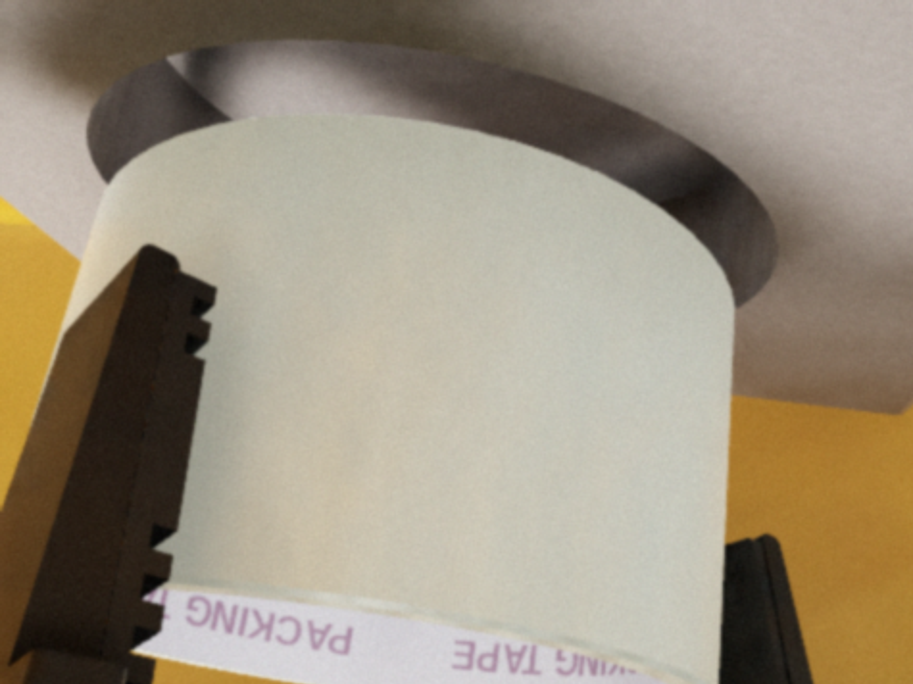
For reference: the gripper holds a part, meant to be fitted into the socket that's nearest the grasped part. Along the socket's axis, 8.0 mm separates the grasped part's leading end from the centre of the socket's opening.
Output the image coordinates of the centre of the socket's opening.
(433, 234)

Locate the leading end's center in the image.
(418, 301)

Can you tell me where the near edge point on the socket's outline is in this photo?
(466, 57)

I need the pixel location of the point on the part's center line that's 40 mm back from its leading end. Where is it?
(367, 594)

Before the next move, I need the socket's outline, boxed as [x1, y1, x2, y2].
[89, 40, 777, 342]

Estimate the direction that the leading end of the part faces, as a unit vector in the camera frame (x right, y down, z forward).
[0.13, -0.92, 0.38]

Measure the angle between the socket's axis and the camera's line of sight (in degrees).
68.1 degrees

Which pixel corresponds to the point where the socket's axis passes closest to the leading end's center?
(423, 289)

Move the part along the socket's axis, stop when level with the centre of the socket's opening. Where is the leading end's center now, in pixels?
(428, 246)

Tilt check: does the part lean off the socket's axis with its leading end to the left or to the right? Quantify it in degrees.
Left, 0.7 degrees

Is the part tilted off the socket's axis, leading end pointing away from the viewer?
Yes

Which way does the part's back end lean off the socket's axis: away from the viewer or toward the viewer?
Toward

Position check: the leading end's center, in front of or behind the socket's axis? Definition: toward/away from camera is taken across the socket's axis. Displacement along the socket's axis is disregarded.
Behind

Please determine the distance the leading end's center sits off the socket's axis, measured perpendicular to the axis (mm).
5.1 mm
